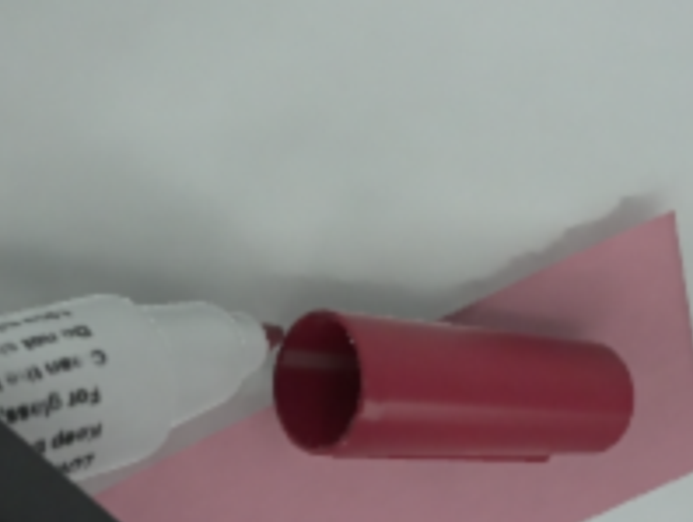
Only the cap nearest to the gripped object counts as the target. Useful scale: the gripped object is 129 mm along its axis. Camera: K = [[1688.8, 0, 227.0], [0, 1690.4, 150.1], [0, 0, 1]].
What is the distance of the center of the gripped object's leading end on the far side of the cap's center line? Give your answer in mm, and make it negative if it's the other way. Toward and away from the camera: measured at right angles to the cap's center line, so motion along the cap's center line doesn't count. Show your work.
Leading end at [284, 332], cap at [316, 381]
Gap along the axis ≈ 2.9 mm
Pushed straight in, it lands at [305, 333]
Its miss has a component of 14.2 px away from the camera
Scale that way ≈ 5.96 px/mm
Offset = 14.2 / 5.96 = 2.4 mm
=> 2.4
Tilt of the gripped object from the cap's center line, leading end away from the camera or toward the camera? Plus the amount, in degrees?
11 degrees away
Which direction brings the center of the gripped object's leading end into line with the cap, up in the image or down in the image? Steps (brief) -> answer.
Leading end at [284, 332], cap at [316, 381]
Gap along the axis ≈ 2.9 mm
Pushed straight in, it lands at [305, 333]
Its miss has a component of 47.4 px up in the image
Scale that way ≈ 9.36 px/mm
Offset = 47.4 / 9.36 = 5.1 mm
=> down
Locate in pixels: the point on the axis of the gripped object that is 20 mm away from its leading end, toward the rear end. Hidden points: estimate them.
[154, 367]
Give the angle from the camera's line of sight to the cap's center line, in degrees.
50
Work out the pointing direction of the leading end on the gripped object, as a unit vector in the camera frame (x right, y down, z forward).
[0.67, -0.10, 0.74]
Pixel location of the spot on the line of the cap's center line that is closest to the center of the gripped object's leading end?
[295, 380]
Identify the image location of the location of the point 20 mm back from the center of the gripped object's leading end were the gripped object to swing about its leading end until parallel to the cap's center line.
[129, 320]
